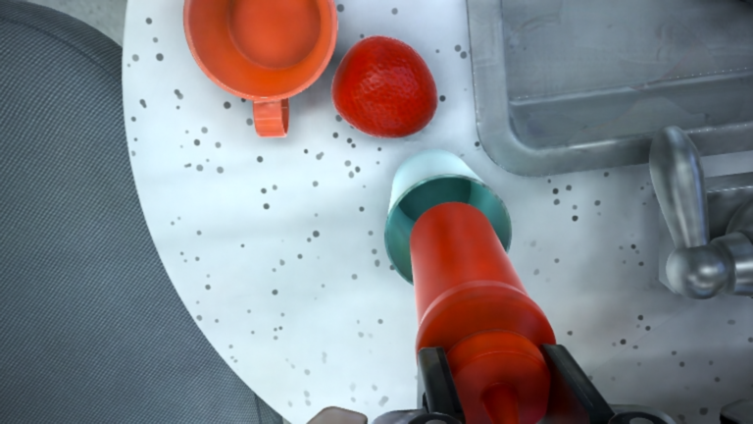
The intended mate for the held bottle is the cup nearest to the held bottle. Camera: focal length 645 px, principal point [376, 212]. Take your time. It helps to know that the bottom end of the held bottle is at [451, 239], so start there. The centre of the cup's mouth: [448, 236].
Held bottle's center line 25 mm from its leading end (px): [460, 270]
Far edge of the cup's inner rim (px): [465, 288]
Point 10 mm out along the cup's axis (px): [451, 245]
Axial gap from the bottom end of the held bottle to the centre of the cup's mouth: 4 mm
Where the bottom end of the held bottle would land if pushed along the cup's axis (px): [450, 235]

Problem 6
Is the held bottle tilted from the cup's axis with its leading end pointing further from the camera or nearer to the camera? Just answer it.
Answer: Nearer

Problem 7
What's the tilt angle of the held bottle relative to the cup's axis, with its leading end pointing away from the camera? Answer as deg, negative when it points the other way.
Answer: -5
